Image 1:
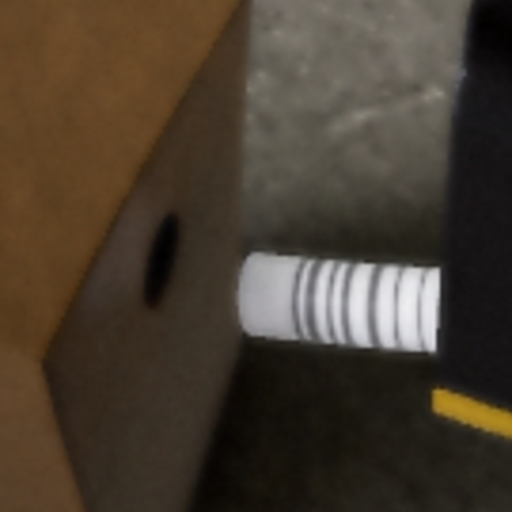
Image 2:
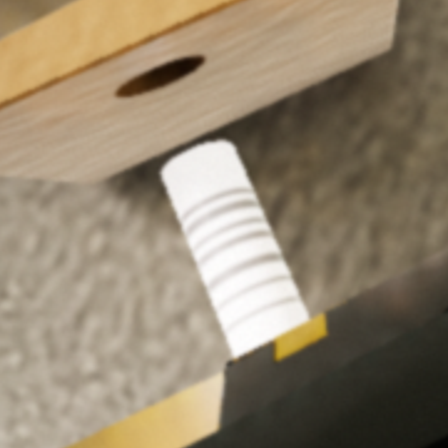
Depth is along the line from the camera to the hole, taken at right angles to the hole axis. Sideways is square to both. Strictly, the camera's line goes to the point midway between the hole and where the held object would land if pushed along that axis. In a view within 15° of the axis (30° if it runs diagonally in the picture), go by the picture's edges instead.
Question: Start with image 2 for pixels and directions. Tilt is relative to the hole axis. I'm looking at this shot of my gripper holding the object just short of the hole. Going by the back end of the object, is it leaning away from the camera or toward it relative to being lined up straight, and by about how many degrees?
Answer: Toward the camera, 14°
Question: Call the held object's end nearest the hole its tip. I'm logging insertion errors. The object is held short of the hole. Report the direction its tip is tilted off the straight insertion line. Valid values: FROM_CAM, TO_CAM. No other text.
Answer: FROM_CAM
